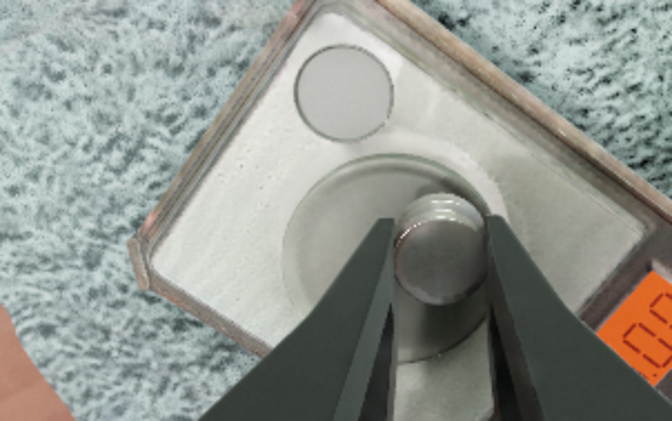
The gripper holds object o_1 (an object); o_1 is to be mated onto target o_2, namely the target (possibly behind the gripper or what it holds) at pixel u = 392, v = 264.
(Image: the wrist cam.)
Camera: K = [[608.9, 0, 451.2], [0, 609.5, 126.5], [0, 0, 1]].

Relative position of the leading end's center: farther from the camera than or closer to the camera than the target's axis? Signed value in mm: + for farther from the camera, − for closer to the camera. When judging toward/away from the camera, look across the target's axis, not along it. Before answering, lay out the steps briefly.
Leading end at (440, 234), target at (392, 264)
Gap along the axis ≈ 8.9 mm
Pushed straight on, it lands at (441, 217)
Its miss has a component of 52.6 px closer to the camera
Scale that way ≈ 4.6 px/mm
Offset = 52.6 / 4.6 = 11.4 mm
Answer: -11.4
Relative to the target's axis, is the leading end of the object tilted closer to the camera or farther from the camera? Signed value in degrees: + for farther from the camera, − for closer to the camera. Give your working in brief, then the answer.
If it were straight, the object would be seen about 23° from end-on
It's seen about 26° from end-on
Its tail end leans 26 - 23 = 3° farther from the camera, so its leading end points closer to the camera
Answer: -3
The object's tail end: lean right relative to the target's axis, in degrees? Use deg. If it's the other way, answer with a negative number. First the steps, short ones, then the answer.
Leading end at (440, 234)
10 mm back along its center line: (440, 260)
If it were straight, that would be at (440, 257)
The difference has a component of 0.5 px right
At about 5.83 px/mm, that's 0.5 / 5.83 = 0.1 mm
Its tail end leans asin(0.1 / 10) = 1° that way, so its leading end points left
Answer: 1
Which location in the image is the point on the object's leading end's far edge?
(435, 274)
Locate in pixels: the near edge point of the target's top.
(404, 157)
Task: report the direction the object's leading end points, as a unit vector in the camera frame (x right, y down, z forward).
[-0.01, -0.28, 0.96]
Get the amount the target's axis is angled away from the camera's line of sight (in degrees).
26°
